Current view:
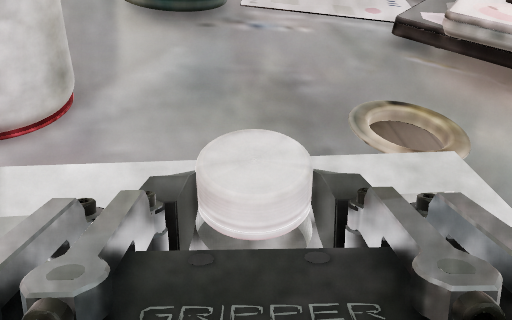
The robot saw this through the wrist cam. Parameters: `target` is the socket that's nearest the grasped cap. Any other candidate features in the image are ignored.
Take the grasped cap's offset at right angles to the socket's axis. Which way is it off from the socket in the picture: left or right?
Left
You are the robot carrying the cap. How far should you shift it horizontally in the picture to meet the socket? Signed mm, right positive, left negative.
+1.2 mm
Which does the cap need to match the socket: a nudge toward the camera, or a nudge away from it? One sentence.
It needs a nudge toward the camera.
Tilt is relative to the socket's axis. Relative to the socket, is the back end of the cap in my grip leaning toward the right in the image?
No
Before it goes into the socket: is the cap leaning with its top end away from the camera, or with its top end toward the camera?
toward
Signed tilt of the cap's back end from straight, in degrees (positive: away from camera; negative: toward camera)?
-4°
